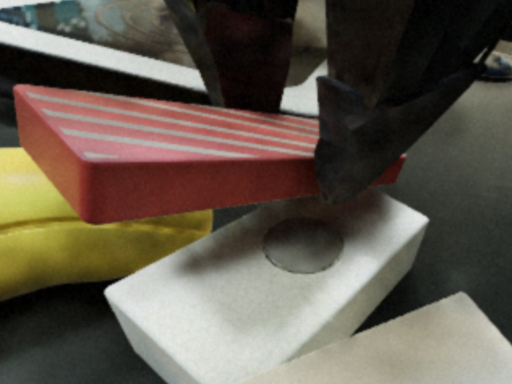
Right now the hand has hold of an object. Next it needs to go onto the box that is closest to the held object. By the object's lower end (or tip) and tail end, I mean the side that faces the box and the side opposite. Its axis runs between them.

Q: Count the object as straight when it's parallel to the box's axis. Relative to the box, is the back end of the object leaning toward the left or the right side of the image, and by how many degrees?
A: Toward the right side, 12 degrees
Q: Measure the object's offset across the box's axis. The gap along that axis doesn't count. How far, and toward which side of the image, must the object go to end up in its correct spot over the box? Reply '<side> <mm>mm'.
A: right 8mm
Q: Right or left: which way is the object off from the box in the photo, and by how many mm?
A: Left, 8 mm
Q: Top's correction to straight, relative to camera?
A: 10° toward the camera.
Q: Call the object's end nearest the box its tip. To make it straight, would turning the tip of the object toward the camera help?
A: No
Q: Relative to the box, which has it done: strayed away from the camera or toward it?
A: away
